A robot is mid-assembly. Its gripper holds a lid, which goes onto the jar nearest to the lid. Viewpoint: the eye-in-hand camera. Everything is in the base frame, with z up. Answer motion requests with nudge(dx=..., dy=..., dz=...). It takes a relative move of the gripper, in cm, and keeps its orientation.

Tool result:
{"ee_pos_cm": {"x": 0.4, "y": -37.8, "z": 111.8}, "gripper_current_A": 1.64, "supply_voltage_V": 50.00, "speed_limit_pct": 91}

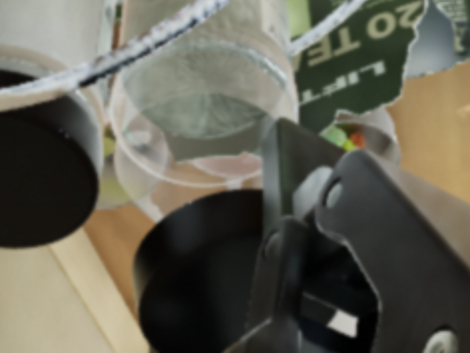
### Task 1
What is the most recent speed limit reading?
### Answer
91%
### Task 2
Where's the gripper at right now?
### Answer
{"x": 0.4, "y": -37.8, "z": 111.8}
